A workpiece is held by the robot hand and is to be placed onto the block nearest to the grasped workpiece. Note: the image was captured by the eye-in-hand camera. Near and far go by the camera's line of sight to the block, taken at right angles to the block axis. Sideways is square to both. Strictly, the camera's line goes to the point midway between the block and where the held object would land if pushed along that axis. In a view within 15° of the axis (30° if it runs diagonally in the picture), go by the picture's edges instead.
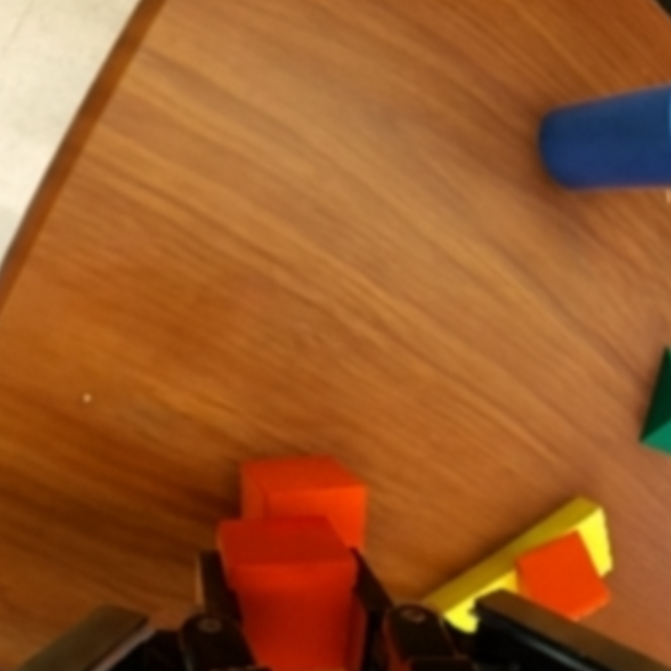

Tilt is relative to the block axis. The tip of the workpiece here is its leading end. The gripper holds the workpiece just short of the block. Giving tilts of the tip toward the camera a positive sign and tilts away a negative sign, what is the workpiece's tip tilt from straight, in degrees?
-5°
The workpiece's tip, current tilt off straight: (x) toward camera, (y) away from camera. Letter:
y
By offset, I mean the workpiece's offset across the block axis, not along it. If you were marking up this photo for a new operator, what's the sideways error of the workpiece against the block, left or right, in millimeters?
Left, 13.8 mm
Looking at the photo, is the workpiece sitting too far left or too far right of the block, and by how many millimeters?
Too far left, 13.8 mm
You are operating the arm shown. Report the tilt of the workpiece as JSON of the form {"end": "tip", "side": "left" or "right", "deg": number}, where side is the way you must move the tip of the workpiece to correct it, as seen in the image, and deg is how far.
{"end": "tip", "side": "left", "deg": 4}
